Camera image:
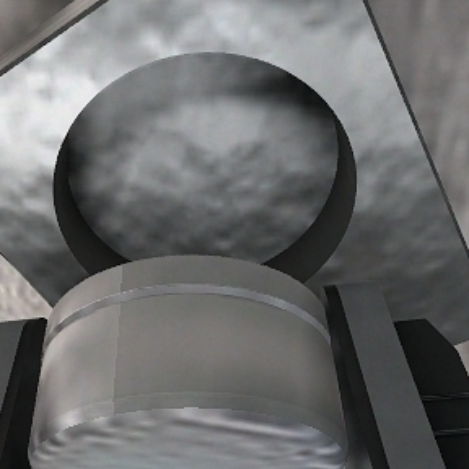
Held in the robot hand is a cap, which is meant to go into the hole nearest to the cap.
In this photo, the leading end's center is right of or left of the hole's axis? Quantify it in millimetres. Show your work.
Leading end at x=186, y=340, hole at x=202, y=205
Gap along the axis ≈ 13.1 mm
Pushed straight in, it lands at x=185, y=285
Its miss has a component of 19.9 px left
Scale that way ≈ 6.27 px/mm
Offset = 19.9 / 6.27 = 3.2 mm
Answer: Left, 3.2 mm
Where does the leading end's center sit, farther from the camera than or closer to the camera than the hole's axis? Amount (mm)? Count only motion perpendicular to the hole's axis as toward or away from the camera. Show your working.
Leading end at x=186, y=340, hole at x=202, y=205
Gap along the axis ≈ 13.1 mm
Pushed straight in, it lands at x=185, y=285
Its miss has a component of 79.2 px farther from the camera
Scale that way ≈ 5.16 px/mm
Offset = 79.2 / 5.16 = 15.3 mm
Answer: Farther, 15.3 mm
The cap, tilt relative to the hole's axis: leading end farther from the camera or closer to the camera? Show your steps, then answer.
If it were straight, the cap would be seen about 44° from end-on
It's seen about 60° from end-on
Its tail end leans 60 - 44 = 16° farther from the camera, so its leading end points closer to the camera
Answer: Closer
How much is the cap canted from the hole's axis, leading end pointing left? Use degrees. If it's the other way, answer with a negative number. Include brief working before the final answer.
Leading end at x=186, y=340
10 mm back along its center line: x=188, y=405
If it were straight, that would be at x=187, y=394
The difference has a component of 0.6 px right
At about 7.48 px/mm, that's 0.6 / 7.48 = 0.1 mm
Its tail end leans asin(0.1 / 10) = 1° that way, so its leading end points left
Answer: +1
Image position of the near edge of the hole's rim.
x=198, y=52
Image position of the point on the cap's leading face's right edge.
x=327, y=336
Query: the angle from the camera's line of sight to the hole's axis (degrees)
30 deg
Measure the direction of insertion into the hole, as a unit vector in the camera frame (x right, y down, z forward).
[0.03, -0.55, 0.84]
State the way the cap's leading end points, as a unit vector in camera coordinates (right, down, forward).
[0.00, -0.75, 0.66]
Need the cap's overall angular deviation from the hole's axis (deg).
16 deg
